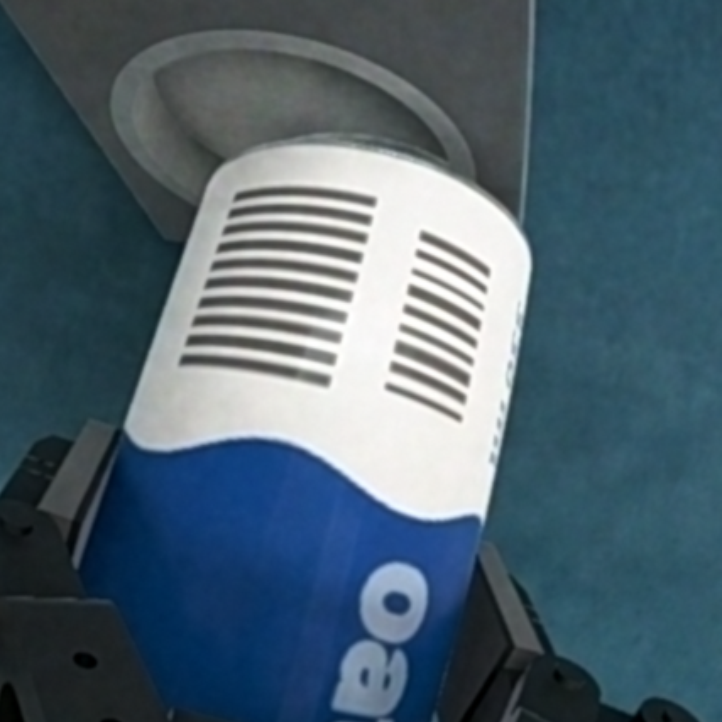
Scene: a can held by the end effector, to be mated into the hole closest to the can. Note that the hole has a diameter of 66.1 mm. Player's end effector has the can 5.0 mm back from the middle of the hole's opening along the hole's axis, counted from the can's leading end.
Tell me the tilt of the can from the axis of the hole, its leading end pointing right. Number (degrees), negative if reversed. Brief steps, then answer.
Leading end at (374, 207)
50 mm back along its center line: (311, 446)
If it were straight, that would be at (314, 448)
The difference has a component of 3.4 px left
At about 5.59 px/mm, that's 3.4 / 5.59 = 0.6 mm
Its rear end leans asin(0.6 / 50) = 1° that way, so its leading end points right
So: 1
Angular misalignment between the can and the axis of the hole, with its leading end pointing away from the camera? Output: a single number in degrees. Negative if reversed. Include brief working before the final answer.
If it were straight, the can would be seen about 61° from end-on
It's seen about 60° from end-on
Its rear end leans 61 - 60 = 1° towards the camera, so its leading end points away from the camera
So: 1
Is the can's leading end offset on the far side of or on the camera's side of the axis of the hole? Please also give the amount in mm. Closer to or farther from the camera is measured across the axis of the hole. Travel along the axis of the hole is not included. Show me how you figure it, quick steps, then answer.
Leading end at (374, 207), hole at (288, 157)
Gap along the axis ≈ 5.0 mm
Pushed straight in, it lands at (378, 186)
Its miss has a component of 4.3 px away from the camera
Scale that way ≈ 2.55 px/mm
Offset = 4.3 / 2.55 = 1.7 mm
So: far side, 1.7 mm
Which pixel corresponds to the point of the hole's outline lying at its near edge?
(303, 56)
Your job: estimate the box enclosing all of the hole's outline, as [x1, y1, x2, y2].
[133, 48, 452, 239]
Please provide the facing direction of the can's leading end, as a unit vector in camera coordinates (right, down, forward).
[0.29, -0.89, 0.34]
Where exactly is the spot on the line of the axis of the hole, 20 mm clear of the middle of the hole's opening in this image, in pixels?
(263, 243)
